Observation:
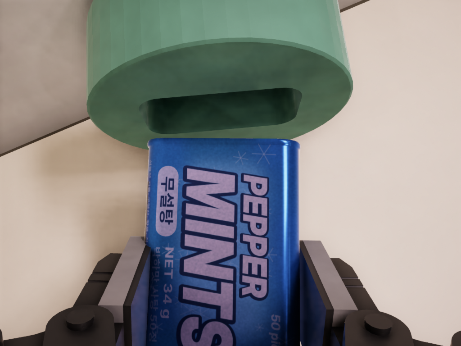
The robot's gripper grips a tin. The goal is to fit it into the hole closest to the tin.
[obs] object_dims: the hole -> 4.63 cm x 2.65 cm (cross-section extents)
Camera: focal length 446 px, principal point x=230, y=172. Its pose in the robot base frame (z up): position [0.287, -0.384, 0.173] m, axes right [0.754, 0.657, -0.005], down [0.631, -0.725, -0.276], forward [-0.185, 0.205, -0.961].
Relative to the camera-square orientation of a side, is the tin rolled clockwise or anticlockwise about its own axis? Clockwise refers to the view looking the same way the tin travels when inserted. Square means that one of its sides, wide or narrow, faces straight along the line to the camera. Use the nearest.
Anticlockwise
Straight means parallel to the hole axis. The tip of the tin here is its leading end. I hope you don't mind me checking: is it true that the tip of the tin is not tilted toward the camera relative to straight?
No
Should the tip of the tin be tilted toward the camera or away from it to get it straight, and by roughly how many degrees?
Away from the camera, 6°
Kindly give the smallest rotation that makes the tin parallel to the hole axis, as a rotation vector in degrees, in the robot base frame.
[-4, -5, 7]
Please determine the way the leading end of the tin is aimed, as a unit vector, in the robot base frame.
[-0.62, 0.77, 0.11]
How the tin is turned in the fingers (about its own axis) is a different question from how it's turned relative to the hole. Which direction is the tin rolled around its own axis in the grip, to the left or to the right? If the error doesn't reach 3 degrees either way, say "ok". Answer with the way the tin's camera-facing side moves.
Left
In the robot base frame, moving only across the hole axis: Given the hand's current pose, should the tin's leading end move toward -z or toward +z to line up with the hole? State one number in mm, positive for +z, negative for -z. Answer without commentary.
0
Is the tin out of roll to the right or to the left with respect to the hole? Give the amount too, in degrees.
Left, 7 degrees
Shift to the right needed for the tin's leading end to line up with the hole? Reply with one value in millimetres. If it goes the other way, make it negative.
0
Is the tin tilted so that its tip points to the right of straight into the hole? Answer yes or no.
yes
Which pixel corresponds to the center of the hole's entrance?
x=221, y=113
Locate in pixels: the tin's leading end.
x=225, y=147
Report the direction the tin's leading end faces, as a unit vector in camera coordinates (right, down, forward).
[0.04, -0.99, 0.17]
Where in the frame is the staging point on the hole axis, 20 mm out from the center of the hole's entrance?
x=227, y=178
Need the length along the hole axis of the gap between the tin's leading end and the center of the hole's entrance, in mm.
11 mm
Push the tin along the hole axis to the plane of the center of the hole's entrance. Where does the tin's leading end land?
x=222, y=112
